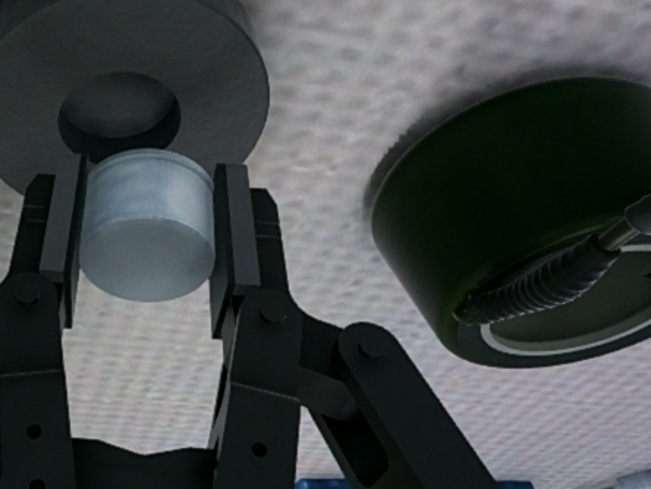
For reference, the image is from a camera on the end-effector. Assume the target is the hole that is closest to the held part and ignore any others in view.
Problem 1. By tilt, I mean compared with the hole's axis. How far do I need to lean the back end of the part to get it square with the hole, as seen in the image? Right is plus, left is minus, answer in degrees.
6°
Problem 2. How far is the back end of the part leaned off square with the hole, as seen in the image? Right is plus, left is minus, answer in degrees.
-6°
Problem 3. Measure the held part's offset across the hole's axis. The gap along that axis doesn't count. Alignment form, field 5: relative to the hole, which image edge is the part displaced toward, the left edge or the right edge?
Right edge
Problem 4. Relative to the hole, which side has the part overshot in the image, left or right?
Right
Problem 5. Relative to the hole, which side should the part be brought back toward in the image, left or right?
Left
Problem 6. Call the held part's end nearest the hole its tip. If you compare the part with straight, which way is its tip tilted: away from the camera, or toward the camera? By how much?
Away from the camera, 2 degrees
